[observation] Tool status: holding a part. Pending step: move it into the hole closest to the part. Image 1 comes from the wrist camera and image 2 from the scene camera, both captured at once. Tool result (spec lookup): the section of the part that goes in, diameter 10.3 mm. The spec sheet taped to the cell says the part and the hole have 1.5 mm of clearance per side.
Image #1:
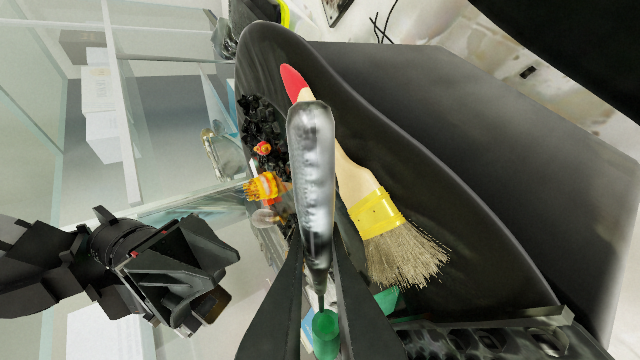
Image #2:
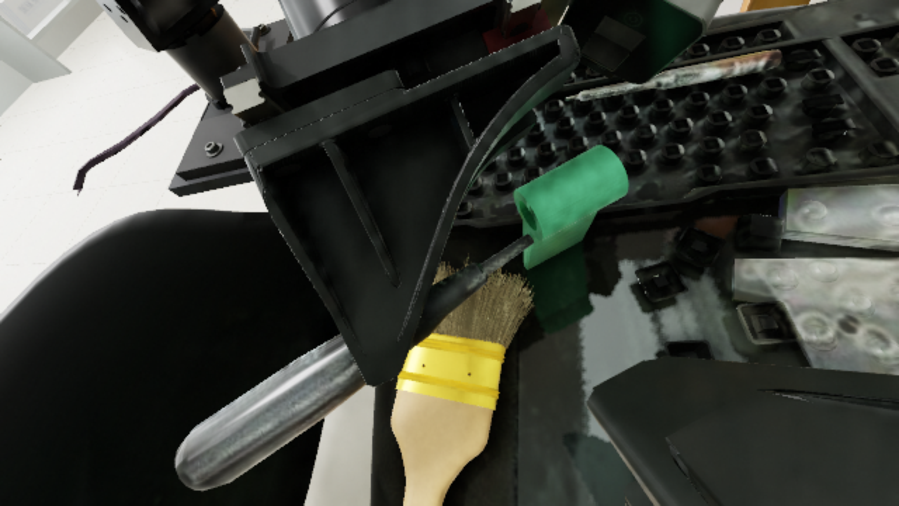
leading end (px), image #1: (321, 310)
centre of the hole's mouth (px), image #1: (326, 323)
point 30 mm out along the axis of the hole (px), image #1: (326, 300)
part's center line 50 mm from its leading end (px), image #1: (318, 262)
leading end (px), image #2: (530, 238)
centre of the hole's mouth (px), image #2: (527, 215)
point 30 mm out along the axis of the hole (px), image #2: (460, 252)
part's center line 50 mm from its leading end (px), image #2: (422, 312)
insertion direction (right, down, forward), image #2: [0.88, -0.48, 0.00]
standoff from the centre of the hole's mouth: 3.8 mm
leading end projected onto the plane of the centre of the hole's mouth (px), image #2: (539, 233)
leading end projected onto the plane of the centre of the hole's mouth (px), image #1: (321, 312)
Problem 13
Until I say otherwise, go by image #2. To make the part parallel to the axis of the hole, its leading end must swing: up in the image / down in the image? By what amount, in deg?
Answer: down, 5.6°
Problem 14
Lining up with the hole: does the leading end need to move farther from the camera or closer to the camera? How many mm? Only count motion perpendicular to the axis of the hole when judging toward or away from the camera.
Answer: farther, 2.6 mm
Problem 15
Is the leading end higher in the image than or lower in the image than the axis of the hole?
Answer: lower
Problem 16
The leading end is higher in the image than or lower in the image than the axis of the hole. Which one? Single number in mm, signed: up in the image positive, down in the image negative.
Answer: -8.2
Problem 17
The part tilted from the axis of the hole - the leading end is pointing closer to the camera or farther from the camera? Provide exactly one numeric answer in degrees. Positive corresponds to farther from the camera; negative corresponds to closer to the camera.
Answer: +0.9
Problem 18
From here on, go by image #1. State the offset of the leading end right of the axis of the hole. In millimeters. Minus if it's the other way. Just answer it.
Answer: -3.3
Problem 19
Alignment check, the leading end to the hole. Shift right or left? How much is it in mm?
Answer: right, 3.3 mm
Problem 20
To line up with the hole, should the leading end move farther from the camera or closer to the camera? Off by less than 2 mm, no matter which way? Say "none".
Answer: closer
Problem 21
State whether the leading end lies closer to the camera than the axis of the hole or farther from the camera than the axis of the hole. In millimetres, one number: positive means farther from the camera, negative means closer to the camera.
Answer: +7.9
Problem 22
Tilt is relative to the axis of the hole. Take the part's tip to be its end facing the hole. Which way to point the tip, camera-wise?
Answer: Away from the camera.
